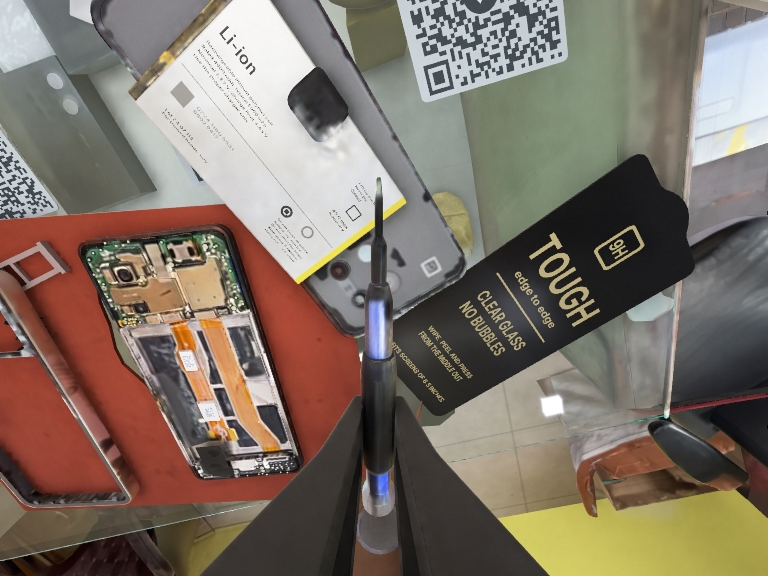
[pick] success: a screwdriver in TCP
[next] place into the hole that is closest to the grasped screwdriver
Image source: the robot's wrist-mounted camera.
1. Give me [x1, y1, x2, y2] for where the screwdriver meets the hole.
[280, 416, 440, 576]
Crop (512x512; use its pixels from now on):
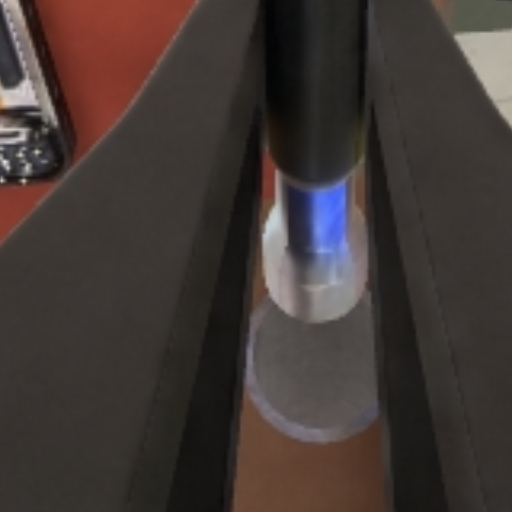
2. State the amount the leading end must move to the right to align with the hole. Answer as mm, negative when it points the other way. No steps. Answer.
0.5
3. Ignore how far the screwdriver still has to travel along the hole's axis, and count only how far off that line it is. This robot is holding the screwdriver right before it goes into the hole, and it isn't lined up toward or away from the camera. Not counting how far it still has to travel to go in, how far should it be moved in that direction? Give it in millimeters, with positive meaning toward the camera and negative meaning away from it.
+1.8 mm
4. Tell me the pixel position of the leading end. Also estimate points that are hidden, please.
(316, 270)
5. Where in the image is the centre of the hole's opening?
(320, 351)
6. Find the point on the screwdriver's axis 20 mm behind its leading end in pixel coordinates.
(315, 154)
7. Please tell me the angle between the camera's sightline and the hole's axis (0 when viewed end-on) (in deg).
29.2
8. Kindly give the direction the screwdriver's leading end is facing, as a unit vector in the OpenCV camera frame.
[0.00, 0.92, 0.39]
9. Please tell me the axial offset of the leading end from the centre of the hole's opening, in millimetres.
12.4
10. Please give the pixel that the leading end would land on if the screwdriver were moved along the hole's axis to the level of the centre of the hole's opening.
(316, 335)
